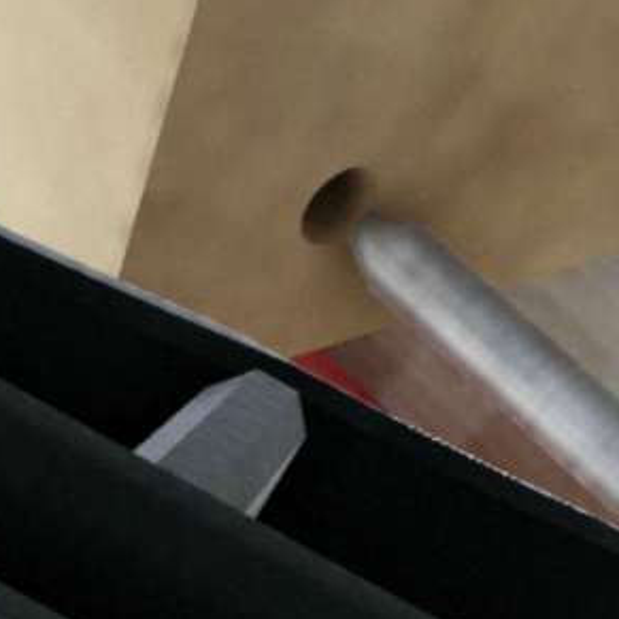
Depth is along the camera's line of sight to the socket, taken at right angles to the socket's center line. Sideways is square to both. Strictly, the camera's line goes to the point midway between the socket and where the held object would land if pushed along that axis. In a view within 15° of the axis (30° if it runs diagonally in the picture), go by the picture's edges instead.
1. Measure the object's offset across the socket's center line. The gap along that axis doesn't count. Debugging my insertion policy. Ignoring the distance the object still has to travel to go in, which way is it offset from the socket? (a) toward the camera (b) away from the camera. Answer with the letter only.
b
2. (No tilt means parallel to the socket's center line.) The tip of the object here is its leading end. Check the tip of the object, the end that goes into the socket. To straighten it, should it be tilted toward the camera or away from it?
Away from it
